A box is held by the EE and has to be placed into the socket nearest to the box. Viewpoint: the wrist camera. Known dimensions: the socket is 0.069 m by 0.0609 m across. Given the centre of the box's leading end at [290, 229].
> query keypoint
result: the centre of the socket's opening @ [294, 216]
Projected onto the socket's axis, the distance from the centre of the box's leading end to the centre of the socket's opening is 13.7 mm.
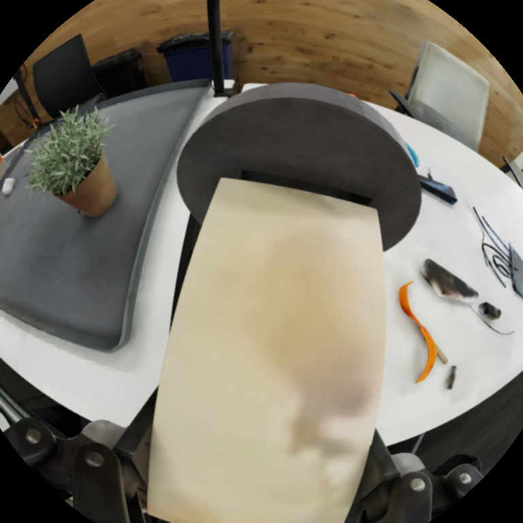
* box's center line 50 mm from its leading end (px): [276, 327]
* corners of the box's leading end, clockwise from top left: [220, 176], [377, 208], [332, 263], [229, 245]
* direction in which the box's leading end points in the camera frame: [0.17, -0.90, 0.41]
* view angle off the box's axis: 56 deg
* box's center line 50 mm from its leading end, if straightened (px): [272, 327]
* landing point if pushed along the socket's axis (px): [293, 208]

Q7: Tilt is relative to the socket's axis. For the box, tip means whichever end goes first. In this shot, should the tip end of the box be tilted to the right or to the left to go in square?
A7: It should be tilted to the right.

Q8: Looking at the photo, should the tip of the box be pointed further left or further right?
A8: It should be pointed further right.

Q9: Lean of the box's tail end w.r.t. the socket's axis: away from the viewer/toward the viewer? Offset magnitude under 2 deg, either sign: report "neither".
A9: toward

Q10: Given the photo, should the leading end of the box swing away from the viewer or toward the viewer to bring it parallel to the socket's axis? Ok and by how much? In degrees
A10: toward, 3 deg

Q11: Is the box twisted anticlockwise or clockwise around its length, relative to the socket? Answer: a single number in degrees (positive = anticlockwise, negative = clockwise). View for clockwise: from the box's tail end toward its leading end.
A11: -1

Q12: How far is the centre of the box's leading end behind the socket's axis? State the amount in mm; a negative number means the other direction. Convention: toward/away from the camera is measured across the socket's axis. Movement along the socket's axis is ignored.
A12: -7.8

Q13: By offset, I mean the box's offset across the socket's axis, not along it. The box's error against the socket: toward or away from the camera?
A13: Toward
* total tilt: 3 deg
